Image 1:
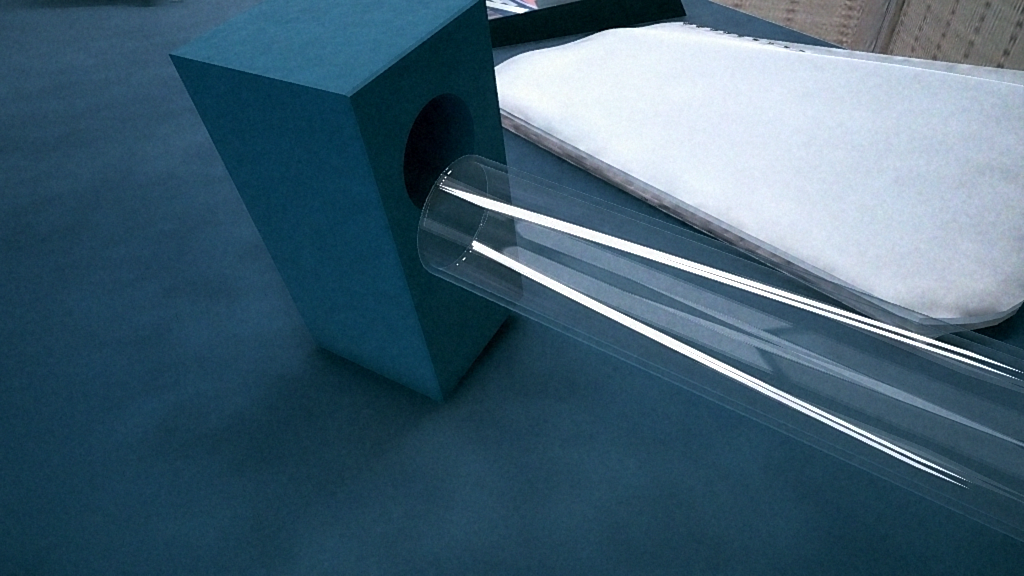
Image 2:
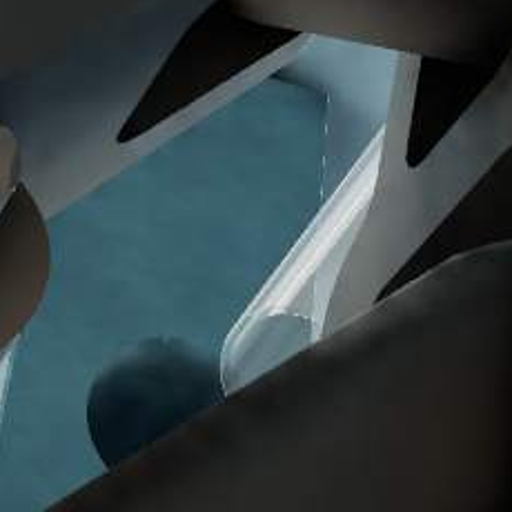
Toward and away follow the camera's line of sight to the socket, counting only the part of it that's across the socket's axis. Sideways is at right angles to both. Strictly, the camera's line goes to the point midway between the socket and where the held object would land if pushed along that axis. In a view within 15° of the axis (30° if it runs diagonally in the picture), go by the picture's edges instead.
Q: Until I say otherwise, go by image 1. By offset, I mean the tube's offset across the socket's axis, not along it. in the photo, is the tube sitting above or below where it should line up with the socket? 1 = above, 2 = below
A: 2

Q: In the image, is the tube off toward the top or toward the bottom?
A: Bottom

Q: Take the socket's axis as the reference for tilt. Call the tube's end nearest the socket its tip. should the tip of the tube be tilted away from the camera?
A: yes

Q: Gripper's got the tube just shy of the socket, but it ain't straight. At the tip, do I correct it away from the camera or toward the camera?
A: Away

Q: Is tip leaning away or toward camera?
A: toward

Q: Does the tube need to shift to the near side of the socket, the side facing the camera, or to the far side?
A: far

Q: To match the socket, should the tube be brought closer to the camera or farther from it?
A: Farther

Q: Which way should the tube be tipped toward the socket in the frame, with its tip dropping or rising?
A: dropping
